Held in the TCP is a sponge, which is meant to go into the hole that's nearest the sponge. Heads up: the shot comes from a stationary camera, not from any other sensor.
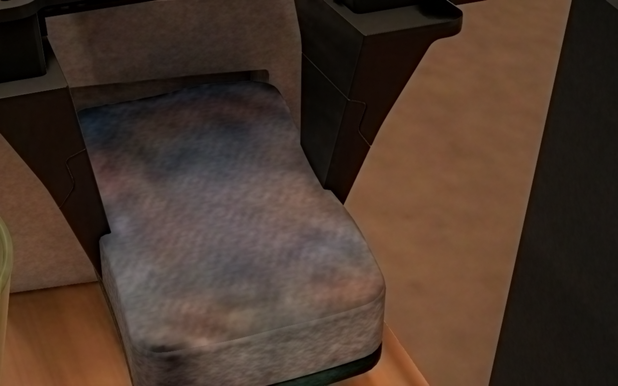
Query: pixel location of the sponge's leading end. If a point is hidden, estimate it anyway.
(169, 123)
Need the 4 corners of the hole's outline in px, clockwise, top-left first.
(56, 87), (269, 67), (264, 142), (60, 165)
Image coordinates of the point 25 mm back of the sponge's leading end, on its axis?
(189, 169)
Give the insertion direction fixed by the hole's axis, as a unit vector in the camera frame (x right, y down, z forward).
[-0.32, -0.55, 0.77]
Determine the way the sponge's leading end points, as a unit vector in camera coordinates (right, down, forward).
[-0.32, -0.59, 0.74]
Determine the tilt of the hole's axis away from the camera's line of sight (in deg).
33°
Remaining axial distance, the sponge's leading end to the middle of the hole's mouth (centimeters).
0.48 cm
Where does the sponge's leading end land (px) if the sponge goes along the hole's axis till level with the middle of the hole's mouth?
(166, 116)
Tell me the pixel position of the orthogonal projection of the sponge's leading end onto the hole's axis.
(169, 124)
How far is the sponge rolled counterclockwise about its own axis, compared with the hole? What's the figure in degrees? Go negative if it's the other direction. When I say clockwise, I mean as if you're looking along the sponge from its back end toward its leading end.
5
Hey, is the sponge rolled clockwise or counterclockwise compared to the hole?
counterclockwise
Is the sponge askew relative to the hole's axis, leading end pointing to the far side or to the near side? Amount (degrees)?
near side, 3°
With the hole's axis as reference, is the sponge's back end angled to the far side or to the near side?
far side
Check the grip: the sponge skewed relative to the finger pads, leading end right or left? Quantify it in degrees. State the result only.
0°
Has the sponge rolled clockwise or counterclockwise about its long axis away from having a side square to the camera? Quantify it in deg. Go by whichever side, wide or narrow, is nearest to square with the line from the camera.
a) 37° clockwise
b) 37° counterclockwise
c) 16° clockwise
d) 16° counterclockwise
c
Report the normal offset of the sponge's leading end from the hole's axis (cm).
0.02 cm
